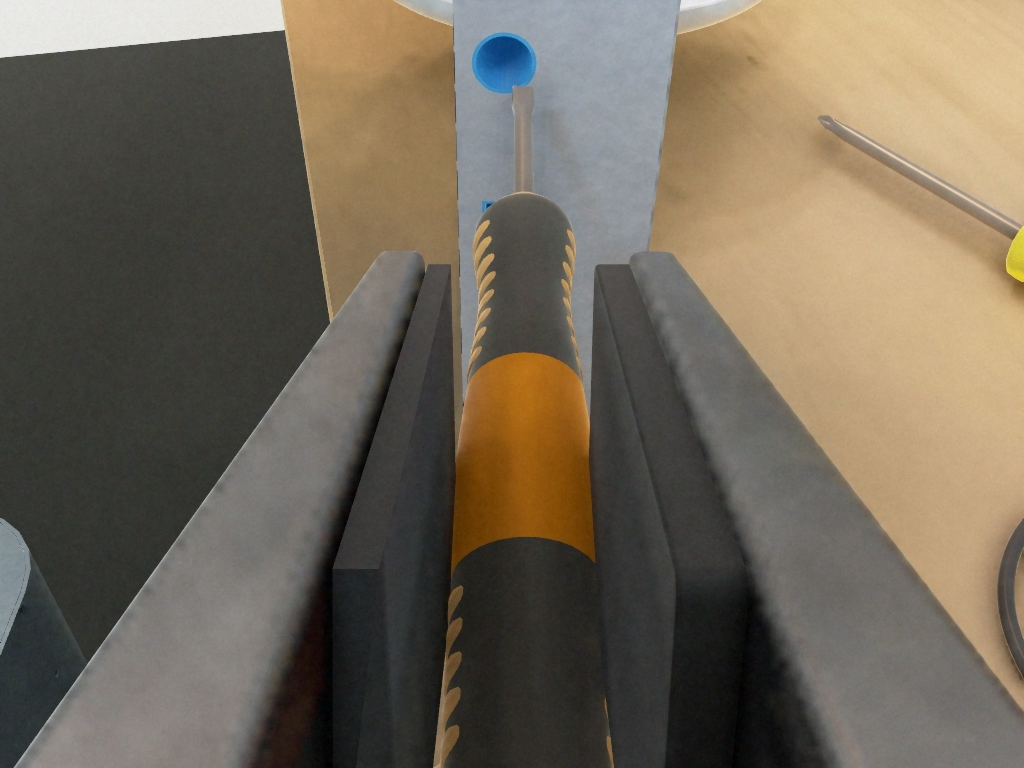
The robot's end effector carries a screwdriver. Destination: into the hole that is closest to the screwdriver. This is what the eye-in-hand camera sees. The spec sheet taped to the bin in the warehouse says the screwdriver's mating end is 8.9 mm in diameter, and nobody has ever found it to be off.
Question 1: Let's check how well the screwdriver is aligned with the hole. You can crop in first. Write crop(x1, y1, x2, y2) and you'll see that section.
crop(380, 0, 600, 220)
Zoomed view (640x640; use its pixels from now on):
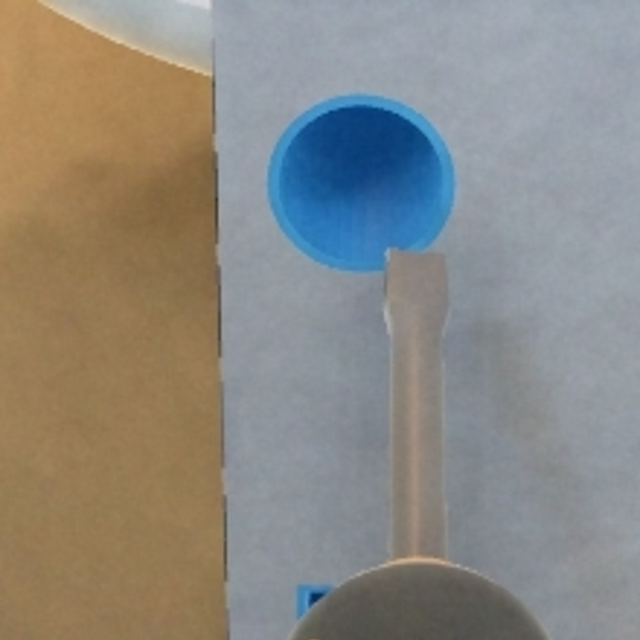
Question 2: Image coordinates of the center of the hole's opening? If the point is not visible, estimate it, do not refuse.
(361, 185)
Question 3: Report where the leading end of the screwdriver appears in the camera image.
(416, 256)
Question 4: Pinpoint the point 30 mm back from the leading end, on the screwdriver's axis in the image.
(419, 545)
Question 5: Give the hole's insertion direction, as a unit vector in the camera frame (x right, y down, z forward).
[0.01, -0.68, 0.73]
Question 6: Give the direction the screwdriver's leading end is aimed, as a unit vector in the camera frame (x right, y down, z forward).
[0.00, -0.67, 0.74]
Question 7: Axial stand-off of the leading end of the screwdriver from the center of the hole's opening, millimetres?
14 mm
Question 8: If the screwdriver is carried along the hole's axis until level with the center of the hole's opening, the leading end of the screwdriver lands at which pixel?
(417, 141)
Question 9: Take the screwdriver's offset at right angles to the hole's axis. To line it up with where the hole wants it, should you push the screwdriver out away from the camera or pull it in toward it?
Push out
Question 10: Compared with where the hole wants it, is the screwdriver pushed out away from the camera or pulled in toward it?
Pulled in
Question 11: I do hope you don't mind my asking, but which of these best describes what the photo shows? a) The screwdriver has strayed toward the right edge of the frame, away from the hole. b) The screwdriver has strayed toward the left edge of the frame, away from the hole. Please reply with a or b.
a
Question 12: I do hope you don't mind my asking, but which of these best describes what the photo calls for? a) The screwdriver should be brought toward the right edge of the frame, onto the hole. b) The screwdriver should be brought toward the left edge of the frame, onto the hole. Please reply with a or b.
b
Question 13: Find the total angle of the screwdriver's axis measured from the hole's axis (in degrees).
1°
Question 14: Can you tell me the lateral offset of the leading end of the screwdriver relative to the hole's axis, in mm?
4 mm
